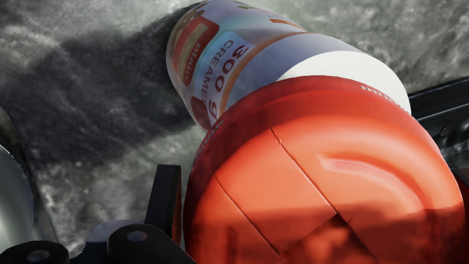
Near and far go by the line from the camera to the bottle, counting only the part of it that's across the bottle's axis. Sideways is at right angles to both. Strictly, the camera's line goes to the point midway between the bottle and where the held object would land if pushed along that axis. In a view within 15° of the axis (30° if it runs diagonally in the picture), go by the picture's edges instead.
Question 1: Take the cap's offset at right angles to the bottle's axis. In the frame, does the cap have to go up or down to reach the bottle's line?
It has to go up in the frame.

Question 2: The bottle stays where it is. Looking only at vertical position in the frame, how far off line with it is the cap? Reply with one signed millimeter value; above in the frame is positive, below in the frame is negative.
-18.1 mm

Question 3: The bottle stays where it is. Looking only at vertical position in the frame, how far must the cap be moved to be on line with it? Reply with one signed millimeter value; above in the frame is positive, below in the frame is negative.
+18.1 mm

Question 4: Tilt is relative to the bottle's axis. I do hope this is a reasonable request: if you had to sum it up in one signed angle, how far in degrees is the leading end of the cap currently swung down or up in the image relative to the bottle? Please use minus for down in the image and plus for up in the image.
+12°

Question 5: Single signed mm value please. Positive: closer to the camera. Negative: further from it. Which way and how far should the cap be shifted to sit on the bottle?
-15.7

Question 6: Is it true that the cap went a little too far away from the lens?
No

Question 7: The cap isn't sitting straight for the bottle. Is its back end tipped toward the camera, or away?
Toward

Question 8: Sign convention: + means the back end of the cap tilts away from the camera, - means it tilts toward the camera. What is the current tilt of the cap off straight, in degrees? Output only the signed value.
-9

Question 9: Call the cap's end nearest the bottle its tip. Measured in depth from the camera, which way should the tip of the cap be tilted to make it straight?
Toward the camera
